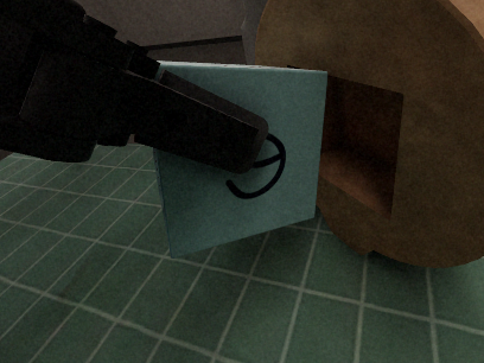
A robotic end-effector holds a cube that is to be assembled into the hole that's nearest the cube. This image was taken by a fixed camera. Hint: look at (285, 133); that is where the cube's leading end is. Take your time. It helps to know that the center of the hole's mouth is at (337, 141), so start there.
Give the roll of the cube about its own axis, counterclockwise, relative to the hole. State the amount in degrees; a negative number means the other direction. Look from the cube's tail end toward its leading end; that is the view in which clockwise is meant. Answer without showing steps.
8

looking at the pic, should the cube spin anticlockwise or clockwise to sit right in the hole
clockwise

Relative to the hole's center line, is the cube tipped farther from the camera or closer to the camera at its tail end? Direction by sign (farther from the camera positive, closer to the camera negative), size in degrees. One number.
-6

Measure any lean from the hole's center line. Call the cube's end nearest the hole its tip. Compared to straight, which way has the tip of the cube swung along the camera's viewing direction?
Away from the camera

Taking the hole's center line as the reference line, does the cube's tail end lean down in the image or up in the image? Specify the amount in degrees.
20° up

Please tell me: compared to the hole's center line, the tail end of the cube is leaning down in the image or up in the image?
Up

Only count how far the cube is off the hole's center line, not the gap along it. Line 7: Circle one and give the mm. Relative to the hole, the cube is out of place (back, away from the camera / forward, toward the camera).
Back, away from the camera, 17.6 mm

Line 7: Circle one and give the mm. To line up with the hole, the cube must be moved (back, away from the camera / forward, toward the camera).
Forward, toward the camera, 17.6 mm

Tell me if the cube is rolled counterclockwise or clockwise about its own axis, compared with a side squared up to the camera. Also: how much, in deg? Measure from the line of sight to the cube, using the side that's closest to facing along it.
17° clockwise
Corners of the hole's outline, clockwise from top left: (286, 64), (403, 93), (390, 220), (304, 165)
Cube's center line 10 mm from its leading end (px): (269, 135)
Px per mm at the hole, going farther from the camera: 1.1
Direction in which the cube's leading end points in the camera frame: [0.87, -0.13, 0.48]
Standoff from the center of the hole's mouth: 15.4 mm
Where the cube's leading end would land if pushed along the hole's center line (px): (306, 122)
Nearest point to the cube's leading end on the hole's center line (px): (316, 155)
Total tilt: 21°
